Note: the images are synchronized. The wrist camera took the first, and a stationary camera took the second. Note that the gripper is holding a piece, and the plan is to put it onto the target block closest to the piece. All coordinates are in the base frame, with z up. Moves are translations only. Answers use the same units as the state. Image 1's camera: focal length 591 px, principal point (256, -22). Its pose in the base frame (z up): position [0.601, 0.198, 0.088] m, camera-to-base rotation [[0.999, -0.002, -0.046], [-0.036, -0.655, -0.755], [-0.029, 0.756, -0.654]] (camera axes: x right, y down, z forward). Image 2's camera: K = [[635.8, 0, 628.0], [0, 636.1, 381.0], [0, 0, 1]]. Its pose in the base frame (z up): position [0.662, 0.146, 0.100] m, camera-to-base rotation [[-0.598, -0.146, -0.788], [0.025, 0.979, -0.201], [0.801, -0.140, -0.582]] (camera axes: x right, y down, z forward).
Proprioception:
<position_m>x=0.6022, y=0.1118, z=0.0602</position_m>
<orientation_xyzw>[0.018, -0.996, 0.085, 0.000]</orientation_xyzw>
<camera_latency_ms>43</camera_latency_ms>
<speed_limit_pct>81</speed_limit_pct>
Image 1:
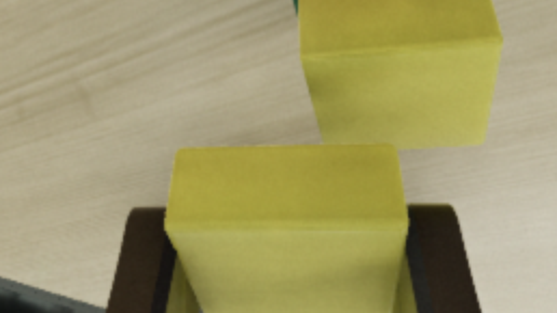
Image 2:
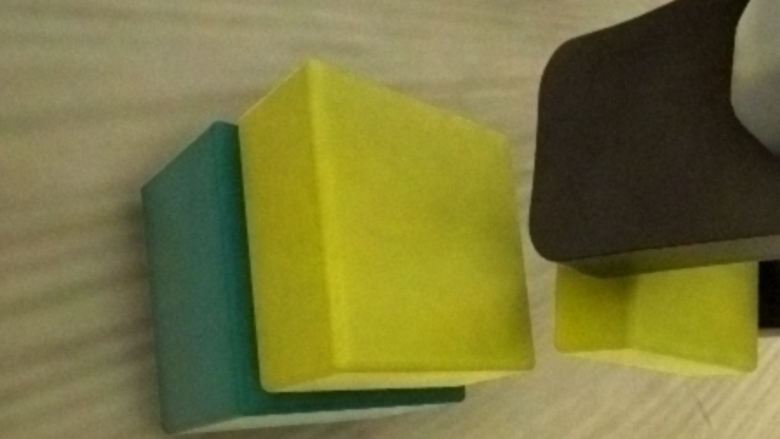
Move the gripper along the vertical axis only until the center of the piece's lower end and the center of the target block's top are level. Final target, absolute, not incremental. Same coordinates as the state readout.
x=0.6022, y=0.1118, z=0.0455
